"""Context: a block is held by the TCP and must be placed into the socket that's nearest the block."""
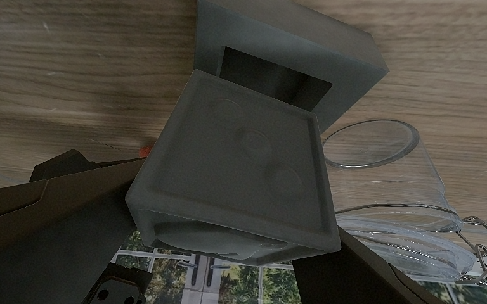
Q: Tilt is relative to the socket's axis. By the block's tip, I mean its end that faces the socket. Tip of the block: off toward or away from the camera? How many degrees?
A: Away, 5°
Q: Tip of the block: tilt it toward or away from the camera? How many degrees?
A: Toward, 5°
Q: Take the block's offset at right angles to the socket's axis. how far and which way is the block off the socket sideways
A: 9 mm left
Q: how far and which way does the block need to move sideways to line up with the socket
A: 9 mm right
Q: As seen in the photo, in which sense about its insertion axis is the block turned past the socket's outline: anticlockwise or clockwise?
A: clockwise
